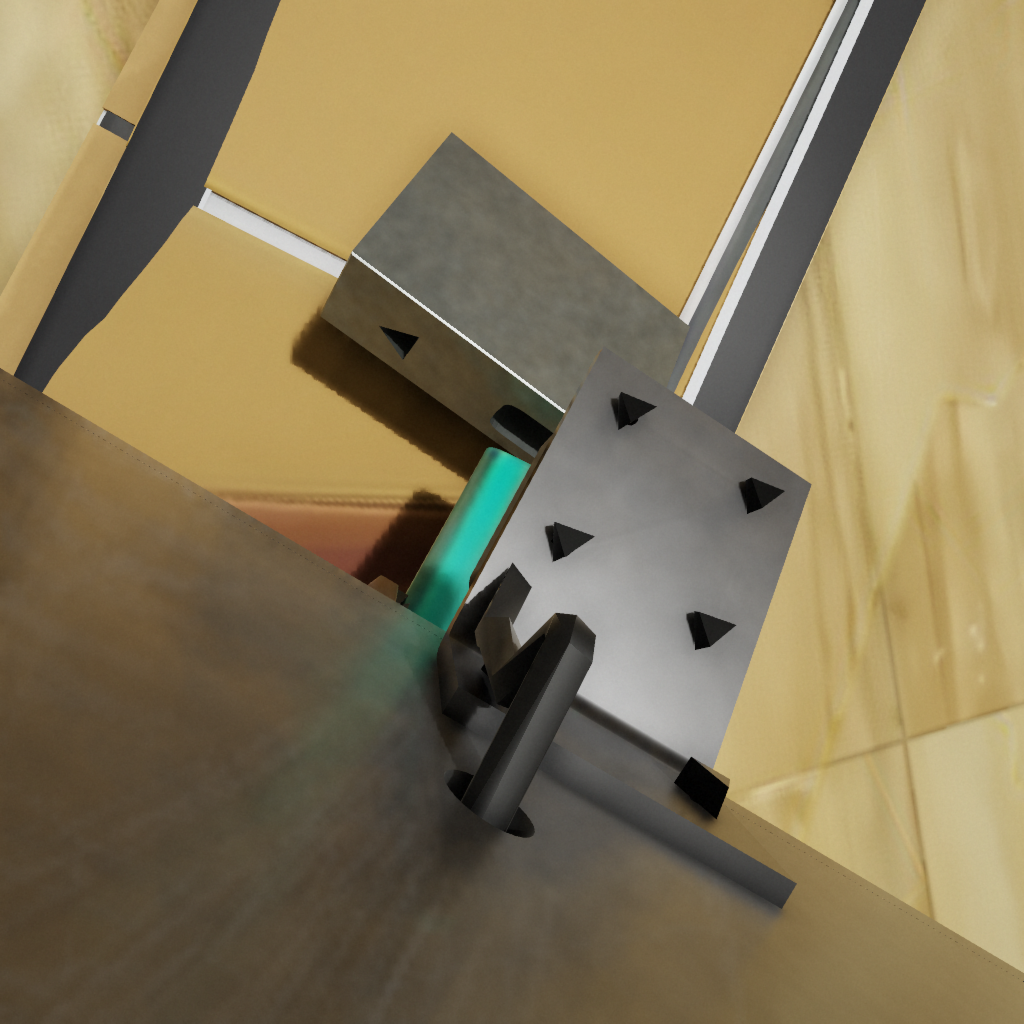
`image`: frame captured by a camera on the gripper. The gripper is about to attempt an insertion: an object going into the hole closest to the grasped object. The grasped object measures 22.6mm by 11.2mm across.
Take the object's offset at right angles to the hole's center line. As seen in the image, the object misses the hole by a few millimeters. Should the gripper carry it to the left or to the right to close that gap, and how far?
To the left, 2 mm
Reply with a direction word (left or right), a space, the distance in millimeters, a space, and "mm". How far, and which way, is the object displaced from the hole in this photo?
right 2 mm
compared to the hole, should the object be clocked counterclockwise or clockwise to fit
clockwise
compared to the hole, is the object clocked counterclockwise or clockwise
counterclockwise
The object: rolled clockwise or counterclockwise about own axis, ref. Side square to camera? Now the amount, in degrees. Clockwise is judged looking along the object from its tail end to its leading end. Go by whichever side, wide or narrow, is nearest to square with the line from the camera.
1° clockwise
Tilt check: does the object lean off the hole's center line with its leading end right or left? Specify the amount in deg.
1° right
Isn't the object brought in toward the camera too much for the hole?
No
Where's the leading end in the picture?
[526, 472]
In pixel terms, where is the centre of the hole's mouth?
[534, 439]
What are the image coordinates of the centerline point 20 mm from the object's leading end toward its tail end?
[495, 534]
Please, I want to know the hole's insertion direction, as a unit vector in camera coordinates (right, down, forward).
[0.37, -0.75, 0.55]
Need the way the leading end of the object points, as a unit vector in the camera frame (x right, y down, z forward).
[0.37, -0.74, 0.56]
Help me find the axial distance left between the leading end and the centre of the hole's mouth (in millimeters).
10
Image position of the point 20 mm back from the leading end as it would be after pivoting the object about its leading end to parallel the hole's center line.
[495, 535]
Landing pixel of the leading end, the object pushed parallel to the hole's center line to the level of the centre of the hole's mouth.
[540, 444]
